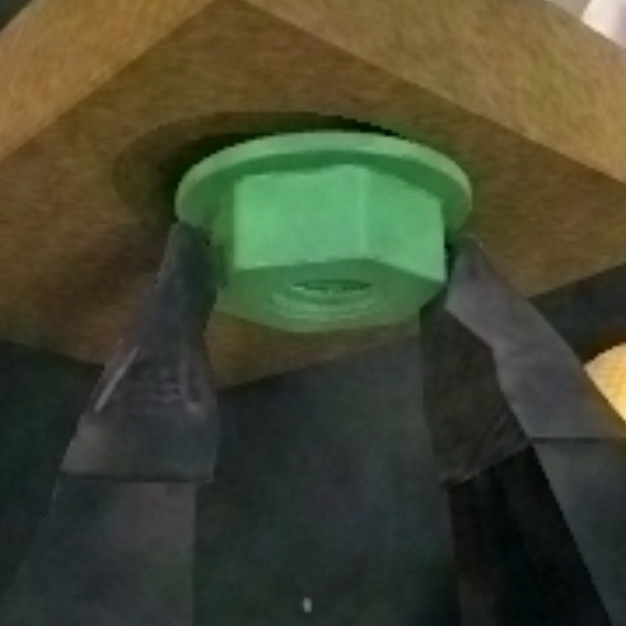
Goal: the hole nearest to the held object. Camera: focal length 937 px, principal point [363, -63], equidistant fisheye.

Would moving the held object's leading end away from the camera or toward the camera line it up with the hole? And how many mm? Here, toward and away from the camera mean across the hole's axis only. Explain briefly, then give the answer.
Leading end at [323, 200], hole at [277, 191]
Gap along the axis ≈ 0.8 mm
Pushed straight in, it lands at [323, 194]
Its miss has a component of 2.2 px away from the camera
Scale that way ≈ 3.51 px/mm
Offset = 2.2 / 3.51 = 0.6 mm
=> 0.6 mm toward

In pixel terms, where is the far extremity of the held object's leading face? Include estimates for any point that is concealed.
[320, 254]

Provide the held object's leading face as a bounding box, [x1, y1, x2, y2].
[176, 129, 470, 253]

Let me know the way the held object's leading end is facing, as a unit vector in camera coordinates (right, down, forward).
[-0.05, -0.75, 0.66]

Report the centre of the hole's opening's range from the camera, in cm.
11.1 cm

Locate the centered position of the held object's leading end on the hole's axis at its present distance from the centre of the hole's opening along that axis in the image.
[277, 197]
